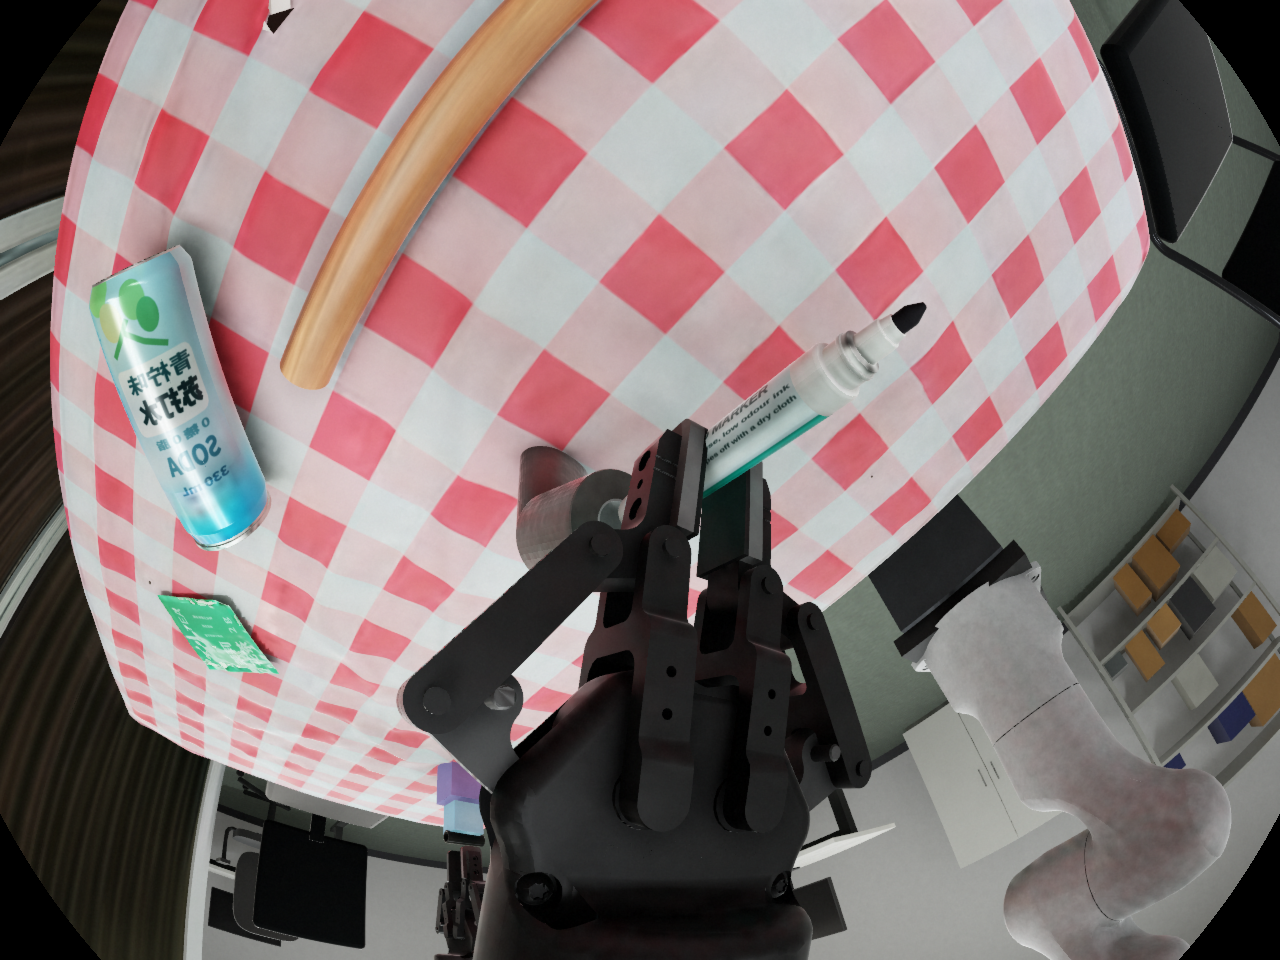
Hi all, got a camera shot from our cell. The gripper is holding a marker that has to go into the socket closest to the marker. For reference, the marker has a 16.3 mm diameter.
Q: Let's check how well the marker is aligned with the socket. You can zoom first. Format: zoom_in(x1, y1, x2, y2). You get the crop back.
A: zoom_in(560, 380, 780, 600)
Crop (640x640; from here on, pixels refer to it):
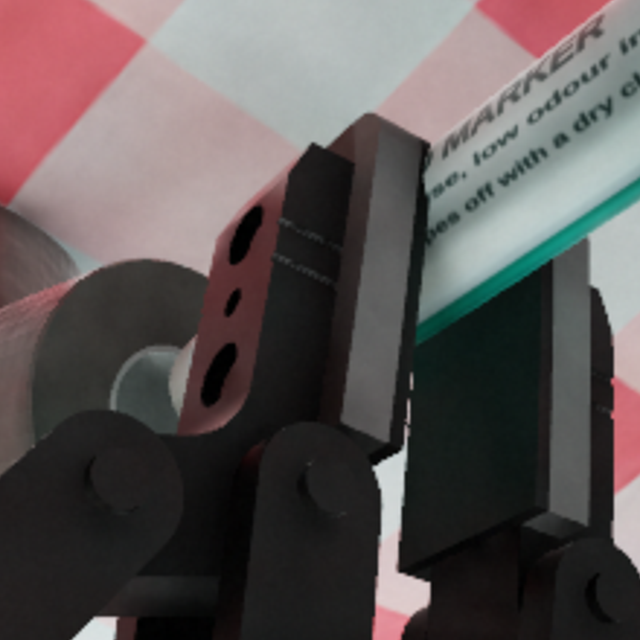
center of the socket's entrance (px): (169, 416)
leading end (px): (218, 396)
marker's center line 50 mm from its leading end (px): (453, 228)
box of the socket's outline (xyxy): [115, 351, 221, 482]
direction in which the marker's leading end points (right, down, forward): [-0.49, 0.40, 0.77]
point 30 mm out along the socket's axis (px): (323, 378)
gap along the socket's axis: 6 mm
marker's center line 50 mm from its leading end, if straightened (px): (513, 320)
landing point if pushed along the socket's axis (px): (189, 404)
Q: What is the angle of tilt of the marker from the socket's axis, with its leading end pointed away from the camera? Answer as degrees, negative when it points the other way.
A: 5
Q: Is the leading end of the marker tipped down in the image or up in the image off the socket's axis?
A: down
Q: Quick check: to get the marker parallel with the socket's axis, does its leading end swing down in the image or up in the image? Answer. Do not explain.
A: up
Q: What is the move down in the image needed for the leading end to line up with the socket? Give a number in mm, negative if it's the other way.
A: 1
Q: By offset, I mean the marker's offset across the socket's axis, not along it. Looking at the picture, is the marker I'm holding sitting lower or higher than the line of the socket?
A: higher
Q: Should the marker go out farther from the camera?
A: No
